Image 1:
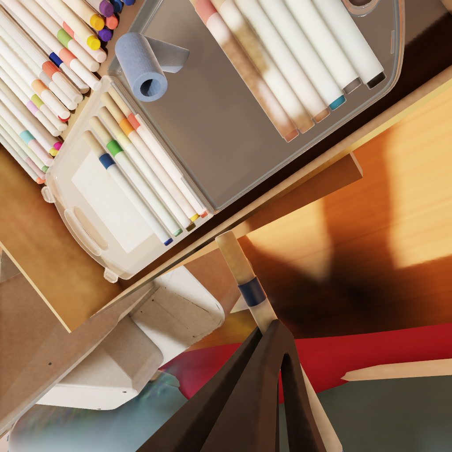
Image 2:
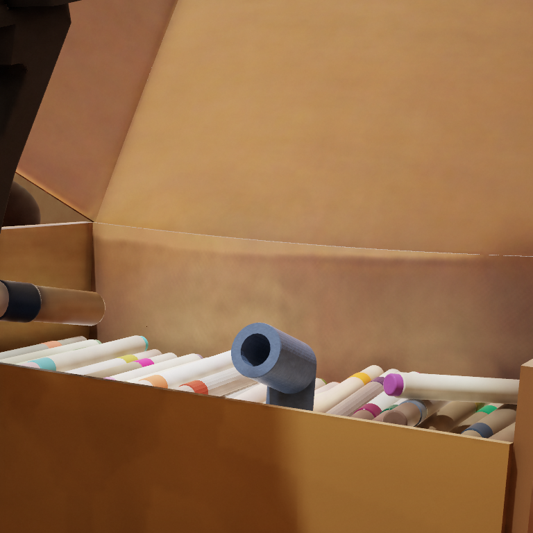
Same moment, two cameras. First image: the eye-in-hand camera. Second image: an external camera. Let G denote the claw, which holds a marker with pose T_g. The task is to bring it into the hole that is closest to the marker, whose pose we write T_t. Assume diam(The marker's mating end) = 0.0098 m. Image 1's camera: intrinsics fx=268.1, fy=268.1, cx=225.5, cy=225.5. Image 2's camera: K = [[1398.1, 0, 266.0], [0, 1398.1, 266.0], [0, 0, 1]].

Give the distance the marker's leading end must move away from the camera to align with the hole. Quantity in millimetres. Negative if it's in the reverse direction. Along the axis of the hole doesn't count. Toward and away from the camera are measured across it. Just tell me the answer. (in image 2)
-2.1
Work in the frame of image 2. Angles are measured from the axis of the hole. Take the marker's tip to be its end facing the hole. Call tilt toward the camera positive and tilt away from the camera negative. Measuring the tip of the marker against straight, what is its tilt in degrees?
+4°
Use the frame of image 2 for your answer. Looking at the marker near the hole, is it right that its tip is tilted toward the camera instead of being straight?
Yes
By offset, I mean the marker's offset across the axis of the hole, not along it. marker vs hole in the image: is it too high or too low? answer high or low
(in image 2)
low
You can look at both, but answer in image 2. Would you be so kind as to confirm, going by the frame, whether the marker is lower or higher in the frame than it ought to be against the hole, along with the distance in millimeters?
Lower, 8.9 mm
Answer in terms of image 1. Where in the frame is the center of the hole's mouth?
(150, 88)
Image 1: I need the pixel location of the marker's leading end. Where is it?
(222, 233)
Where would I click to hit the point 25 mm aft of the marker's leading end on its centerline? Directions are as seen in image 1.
(245, 278)
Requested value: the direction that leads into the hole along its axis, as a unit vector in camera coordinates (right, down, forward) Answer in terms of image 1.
[-0.42, -0.88, 0.21]
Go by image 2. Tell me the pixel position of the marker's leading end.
(94, 308)
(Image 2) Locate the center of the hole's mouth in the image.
(255, 349)
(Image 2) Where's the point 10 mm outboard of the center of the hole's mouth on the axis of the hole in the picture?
(241, 343)
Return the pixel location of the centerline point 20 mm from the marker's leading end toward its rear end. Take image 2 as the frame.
(44, 304)
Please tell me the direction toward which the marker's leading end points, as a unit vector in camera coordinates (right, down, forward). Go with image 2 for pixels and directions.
[0.59, 0.09, 0.80]
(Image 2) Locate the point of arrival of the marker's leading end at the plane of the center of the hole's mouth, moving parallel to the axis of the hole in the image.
(239, 371)
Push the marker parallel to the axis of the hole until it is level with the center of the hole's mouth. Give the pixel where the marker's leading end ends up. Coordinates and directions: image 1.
(158, 98)
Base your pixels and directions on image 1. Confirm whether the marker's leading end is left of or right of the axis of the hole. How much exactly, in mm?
1.8 mm right
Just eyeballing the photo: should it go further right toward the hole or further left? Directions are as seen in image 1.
It should go further left.
